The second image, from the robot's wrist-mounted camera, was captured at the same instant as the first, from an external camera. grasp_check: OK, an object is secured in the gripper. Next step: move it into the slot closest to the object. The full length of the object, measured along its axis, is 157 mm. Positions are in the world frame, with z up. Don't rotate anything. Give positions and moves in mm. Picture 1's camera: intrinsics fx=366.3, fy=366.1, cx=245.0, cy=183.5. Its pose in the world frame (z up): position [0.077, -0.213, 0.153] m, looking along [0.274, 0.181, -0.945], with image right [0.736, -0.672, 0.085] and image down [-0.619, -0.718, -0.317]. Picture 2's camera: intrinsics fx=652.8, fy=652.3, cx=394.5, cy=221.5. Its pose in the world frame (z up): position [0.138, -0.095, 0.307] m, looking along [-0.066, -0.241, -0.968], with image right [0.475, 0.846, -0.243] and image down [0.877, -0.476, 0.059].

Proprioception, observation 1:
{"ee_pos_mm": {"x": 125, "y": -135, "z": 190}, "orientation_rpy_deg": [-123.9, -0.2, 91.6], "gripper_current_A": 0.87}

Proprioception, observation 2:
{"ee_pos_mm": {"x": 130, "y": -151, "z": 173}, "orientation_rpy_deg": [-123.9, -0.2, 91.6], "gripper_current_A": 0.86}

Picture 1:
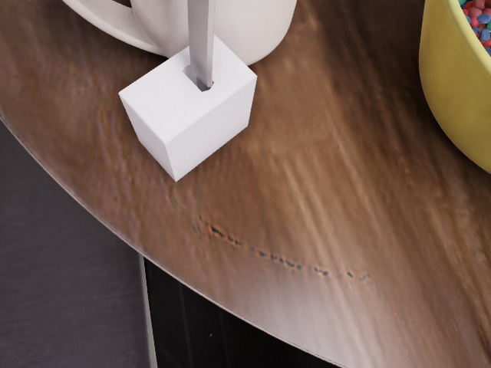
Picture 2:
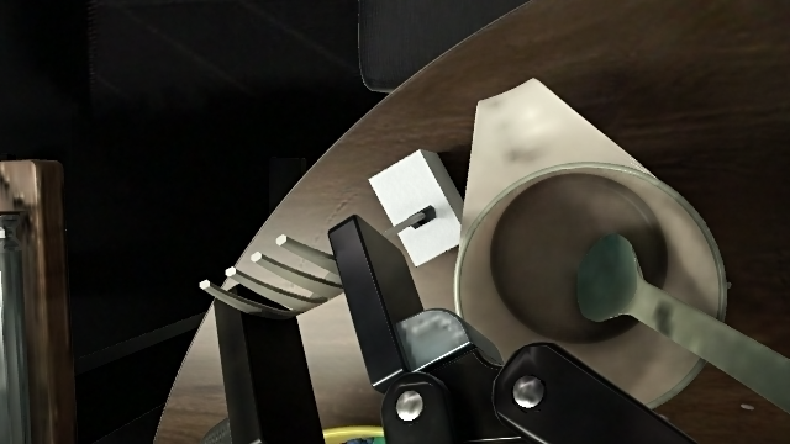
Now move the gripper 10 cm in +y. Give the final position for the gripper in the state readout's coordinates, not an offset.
{"x": 130, "y": -51, "z": 173}
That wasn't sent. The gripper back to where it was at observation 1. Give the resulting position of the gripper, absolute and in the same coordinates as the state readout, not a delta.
{"x": 125, "y": -135, "z": 190}
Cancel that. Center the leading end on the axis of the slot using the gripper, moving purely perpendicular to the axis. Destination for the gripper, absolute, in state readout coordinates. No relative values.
{"x": 130, "y": -148, "z": 173}
